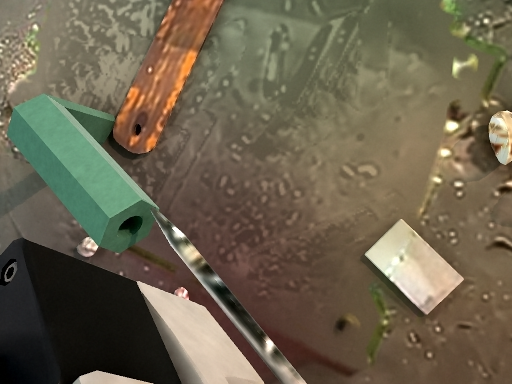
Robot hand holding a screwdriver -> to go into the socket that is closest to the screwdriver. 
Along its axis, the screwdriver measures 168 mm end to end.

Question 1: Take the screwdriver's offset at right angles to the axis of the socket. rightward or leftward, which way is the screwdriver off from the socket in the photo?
rightward

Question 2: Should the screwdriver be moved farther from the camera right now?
Yes

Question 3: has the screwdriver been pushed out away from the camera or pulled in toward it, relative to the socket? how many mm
pulled in toward the camera, 4 mm

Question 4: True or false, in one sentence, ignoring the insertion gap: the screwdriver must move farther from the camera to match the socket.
True, it must move farther from the camera.

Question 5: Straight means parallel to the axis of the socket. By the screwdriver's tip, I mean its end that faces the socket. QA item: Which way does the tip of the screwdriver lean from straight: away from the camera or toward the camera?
The tip leans 7° toward the camera.

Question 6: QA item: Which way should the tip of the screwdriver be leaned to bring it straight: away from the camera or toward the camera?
The tip should be leaned 7° away from the camera.

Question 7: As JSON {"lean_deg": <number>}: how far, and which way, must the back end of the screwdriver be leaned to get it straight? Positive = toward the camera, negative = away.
{"lean_deg": 7}
